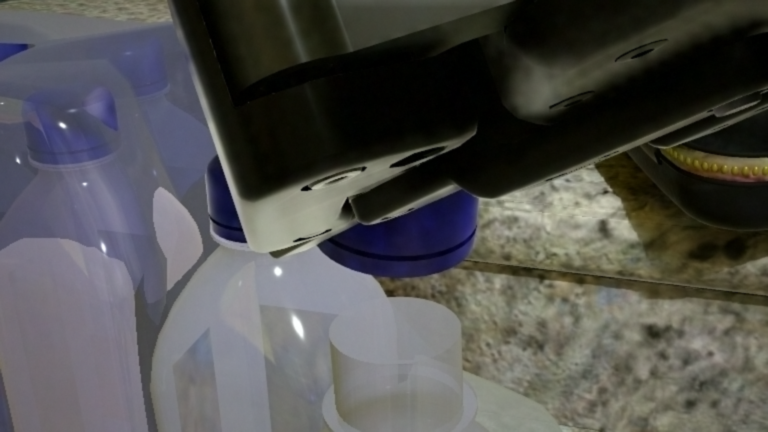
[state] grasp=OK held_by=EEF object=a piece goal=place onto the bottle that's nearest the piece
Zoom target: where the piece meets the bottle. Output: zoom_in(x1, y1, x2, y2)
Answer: zoom_in(270, 162, 540, 432)
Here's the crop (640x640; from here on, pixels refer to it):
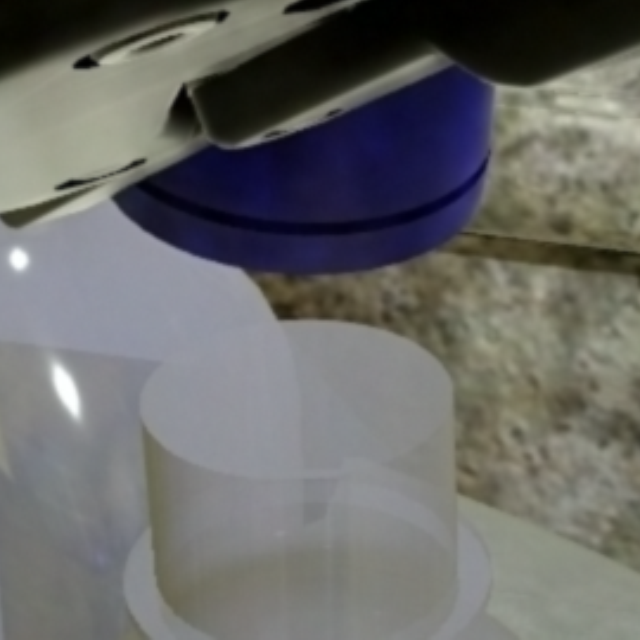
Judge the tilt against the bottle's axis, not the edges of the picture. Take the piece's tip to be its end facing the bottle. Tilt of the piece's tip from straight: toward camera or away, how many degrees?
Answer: Away, 6°
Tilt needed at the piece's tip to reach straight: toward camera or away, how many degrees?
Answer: Toward, 6°
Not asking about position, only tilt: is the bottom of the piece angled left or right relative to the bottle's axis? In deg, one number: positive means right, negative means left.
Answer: -6
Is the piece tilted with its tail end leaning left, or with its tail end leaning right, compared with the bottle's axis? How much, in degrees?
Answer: 6° right
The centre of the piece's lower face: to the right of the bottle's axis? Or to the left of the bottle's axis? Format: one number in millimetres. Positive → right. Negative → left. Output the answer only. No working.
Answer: 0.4
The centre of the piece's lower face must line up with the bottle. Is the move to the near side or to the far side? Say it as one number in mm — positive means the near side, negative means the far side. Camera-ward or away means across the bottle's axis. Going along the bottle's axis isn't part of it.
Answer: 0.0
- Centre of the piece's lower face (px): [292, 168]
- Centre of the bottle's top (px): [296, 393]
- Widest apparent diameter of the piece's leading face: 386 px
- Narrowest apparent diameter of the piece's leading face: 201 px
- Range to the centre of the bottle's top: 20.5 cm
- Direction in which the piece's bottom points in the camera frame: [-0.06, 0.86, 0.50]
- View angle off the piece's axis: 59°
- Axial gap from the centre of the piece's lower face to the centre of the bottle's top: 20.6 mm
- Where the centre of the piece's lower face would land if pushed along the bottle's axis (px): [301, 393]
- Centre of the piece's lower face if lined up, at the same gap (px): [286, 168]
